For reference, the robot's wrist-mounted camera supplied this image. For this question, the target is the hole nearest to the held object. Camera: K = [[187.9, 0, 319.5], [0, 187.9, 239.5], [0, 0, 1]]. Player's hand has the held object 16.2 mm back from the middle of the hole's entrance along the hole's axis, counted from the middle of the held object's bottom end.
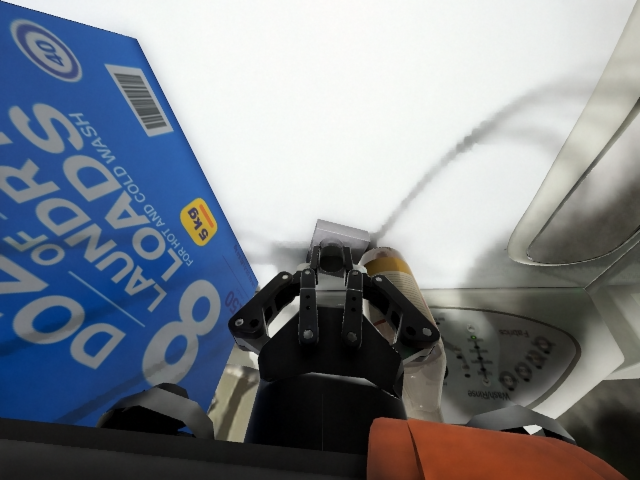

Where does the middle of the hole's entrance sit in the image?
(331, 247)
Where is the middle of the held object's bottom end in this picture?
(331, 254)
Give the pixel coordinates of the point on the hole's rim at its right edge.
(343, 247)
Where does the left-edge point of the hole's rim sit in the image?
(318, 246)
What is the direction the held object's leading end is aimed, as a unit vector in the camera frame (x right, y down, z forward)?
[0.06, -0.64, 0.77]
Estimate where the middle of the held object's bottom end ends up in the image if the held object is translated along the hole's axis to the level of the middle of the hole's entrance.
(331, 245)
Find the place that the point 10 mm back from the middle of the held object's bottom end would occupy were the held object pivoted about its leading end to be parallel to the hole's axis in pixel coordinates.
(331, 261)
